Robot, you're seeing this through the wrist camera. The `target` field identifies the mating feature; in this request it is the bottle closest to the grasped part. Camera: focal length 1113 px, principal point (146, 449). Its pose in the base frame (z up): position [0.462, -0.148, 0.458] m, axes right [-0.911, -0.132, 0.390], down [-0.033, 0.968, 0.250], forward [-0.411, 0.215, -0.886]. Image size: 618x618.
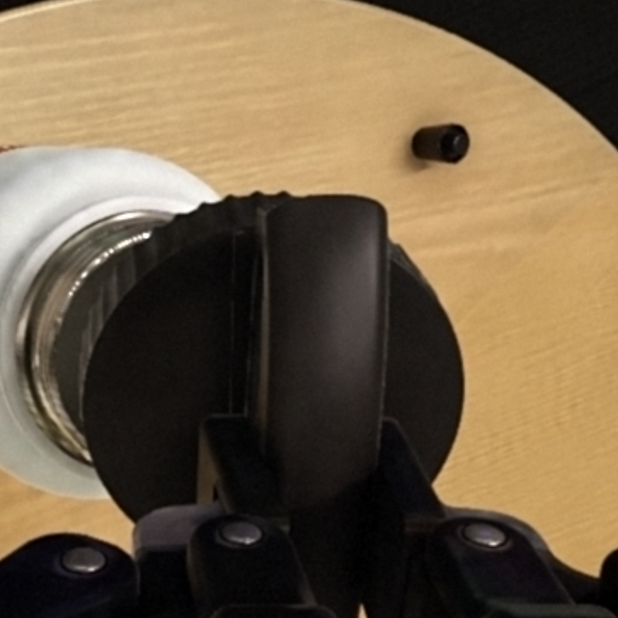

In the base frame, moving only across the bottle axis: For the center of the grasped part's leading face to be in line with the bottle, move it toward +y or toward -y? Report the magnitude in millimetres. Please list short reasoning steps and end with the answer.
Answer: Move toward the bottom of the picture ≈ 5.2 mm, along [0.27, 0.96, 0.00]
Move further from the camera ≈ 2.0 mm, along [-0.96, 0.27, 0.00]
y: 5.2 × 0.96 + 2.0 × 0.27 = 5.5 mm
Answer: +y, 5.5 mm
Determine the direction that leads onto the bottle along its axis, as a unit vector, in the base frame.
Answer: [0.00, 0.00, -1.00]
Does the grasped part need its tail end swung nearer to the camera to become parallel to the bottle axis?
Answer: No
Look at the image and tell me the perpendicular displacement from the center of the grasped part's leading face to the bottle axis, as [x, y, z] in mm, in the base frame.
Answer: [-0.5, 5.6, 0.0]
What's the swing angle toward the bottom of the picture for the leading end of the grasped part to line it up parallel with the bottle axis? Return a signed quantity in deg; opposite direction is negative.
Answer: 19
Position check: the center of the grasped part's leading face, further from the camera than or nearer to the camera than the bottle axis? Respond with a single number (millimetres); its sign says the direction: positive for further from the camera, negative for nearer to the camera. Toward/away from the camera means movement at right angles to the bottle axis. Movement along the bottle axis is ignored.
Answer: -2.0
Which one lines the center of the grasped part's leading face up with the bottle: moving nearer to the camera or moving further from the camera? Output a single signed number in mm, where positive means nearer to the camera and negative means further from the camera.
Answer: -2.0
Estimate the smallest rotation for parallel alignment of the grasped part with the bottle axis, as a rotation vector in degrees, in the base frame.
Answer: [14, -19, 0]
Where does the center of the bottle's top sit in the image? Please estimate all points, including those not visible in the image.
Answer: (168, 356)
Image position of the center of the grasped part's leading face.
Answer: (259, 366)
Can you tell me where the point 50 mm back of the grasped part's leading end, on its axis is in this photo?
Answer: (299, 492)
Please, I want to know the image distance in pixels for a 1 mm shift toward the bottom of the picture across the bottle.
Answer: 4.4
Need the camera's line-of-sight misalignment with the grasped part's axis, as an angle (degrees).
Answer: 24°
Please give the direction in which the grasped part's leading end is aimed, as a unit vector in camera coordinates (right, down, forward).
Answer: [-0.03, -0.45, 0.89]
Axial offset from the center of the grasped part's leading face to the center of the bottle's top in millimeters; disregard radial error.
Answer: 42.6 mm
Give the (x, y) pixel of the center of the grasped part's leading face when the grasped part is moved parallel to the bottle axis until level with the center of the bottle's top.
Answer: (169, 332)
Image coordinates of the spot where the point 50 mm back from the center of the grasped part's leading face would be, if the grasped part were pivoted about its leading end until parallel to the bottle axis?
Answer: (416, 427)
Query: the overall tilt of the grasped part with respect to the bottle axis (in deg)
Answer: 24°
